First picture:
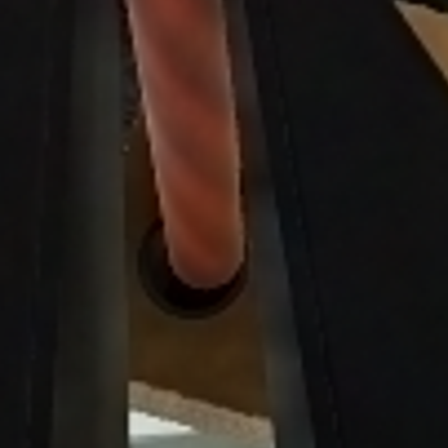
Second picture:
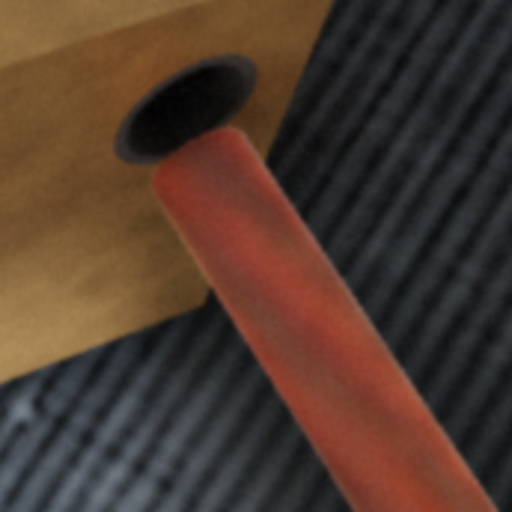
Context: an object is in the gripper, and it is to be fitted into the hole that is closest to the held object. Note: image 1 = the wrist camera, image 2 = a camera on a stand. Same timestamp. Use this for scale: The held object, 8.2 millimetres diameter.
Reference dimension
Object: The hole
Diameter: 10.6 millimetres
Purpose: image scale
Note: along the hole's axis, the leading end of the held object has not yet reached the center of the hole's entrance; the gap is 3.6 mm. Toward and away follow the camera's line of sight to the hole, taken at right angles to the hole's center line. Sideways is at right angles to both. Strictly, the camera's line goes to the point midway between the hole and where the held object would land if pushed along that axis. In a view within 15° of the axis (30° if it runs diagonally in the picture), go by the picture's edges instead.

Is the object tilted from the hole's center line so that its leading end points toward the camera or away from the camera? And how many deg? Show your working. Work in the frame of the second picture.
Leading end at x=194, y=157
20 mm back along its center line: x=341, y=382
If it were straight, that would be at x=342, y=371
The difference has a component of 10.6 px away from the camera
At about 4.36 px/mm, that's 10.6 / 4.36 = 2.4 mm
Its rear end leans asin(2.4 / 20) = 7° that way, so its leading end points toward the camera
Answer: toward, 7 deg
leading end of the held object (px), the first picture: x=206, y=252
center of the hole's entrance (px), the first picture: x=193, y=261
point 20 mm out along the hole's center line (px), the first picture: x=187, y=232
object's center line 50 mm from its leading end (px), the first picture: x=189, y=98
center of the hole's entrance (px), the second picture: x=186, y=111
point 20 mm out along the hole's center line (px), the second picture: x=331, y=318
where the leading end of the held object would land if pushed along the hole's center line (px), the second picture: x=169, y=122
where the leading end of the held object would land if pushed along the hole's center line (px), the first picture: x=207, y=257
